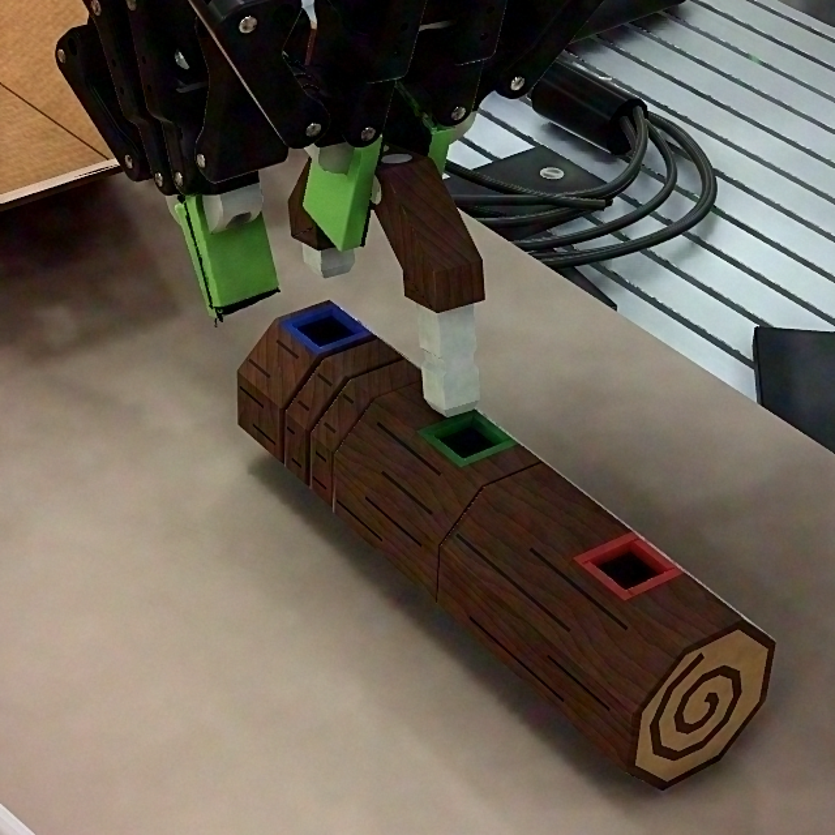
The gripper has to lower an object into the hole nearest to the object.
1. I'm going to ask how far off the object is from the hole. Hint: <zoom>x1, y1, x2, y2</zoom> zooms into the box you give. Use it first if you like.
<zoom>360, 230, 590, 460</zoom>
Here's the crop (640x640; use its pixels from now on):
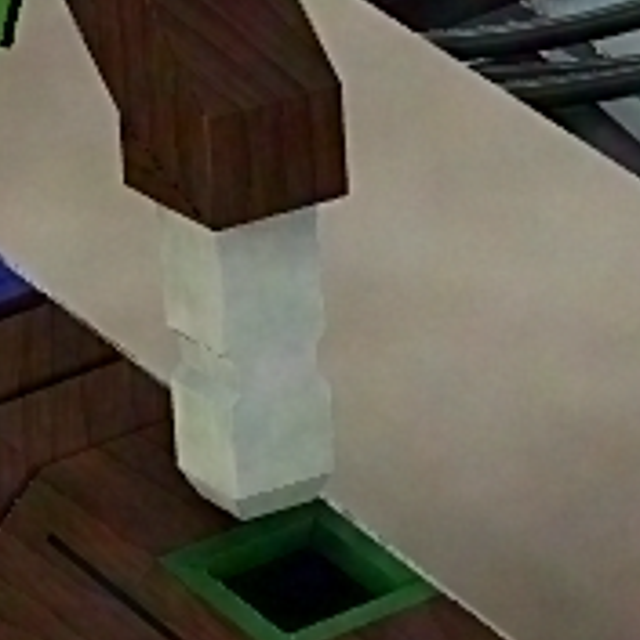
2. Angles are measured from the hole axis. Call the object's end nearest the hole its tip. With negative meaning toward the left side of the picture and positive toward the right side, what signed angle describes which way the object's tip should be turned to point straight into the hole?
-6.7°
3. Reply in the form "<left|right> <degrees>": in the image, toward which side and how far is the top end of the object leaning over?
left 6.7
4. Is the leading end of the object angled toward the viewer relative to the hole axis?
Yes
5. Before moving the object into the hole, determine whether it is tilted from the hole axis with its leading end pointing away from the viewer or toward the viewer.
Toward
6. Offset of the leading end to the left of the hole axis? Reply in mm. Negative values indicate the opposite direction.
4.7
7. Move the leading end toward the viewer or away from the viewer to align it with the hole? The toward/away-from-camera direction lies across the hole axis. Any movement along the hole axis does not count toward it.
Toward
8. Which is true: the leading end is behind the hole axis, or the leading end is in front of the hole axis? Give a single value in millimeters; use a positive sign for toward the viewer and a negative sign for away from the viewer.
-7.9
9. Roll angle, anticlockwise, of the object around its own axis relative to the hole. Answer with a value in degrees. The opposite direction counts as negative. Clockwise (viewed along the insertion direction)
-5.8
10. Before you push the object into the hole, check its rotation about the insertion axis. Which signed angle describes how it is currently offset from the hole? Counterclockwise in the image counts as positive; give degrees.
-5.8°
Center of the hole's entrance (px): x=299, y=575
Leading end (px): x=258, y=498
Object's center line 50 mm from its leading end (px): x=225, y=41
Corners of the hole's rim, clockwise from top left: x=203, y=564, x=312, y=521, x=396, y=586, x=286, y=631
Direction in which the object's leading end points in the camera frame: [0.07, 0.92, 0.40]
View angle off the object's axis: 66.8 degrees
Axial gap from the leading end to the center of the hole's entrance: 3.8 mm
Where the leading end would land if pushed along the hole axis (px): x=256, y=529
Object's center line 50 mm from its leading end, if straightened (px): x=280, y=82
